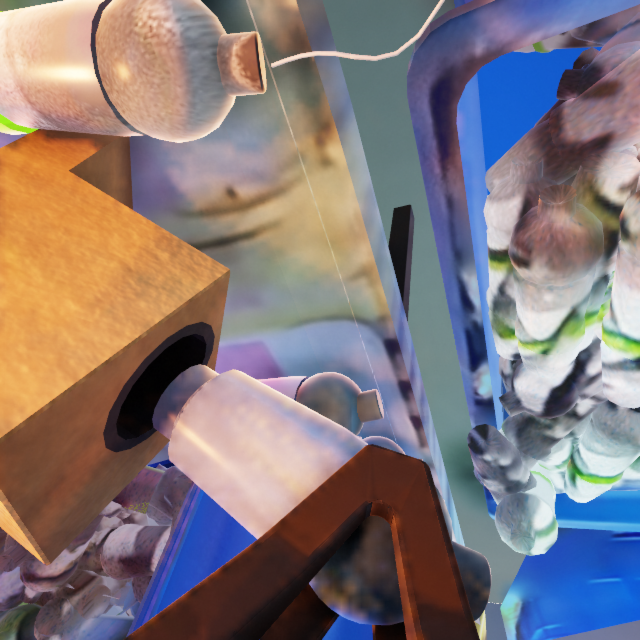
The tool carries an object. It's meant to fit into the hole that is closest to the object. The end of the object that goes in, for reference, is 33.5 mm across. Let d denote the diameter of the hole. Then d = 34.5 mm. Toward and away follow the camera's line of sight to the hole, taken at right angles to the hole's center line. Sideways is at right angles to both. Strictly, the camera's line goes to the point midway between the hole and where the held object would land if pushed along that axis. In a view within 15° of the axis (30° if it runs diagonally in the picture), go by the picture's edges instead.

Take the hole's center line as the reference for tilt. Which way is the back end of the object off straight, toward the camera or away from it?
Toward the camera, by 8.0°.
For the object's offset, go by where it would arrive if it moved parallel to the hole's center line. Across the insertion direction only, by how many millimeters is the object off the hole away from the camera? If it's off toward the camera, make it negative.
+3.0 mm
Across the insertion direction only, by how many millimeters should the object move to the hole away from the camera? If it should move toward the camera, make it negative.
-3.0 mm
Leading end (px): (183, 398)
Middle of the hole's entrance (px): (165, 386)
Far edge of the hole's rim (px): (182, 397)
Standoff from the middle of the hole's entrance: 5.1 mm
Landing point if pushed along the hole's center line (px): (169, 388)
